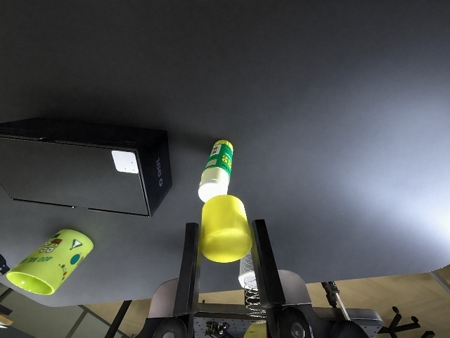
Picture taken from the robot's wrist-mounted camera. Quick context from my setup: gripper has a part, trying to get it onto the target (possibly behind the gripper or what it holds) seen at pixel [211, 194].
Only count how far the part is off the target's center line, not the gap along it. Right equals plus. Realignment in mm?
-12 mm
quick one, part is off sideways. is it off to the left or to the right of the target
to the right
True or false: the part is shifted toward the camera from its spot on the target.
True
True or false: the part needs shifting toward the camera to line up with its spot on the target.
False
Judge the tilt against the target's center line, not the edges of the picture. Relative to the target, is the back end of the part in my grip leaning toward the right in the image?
Yes
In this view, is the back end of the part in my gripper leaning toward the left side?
No
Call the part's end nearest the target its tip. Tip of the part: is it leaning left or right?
Left.
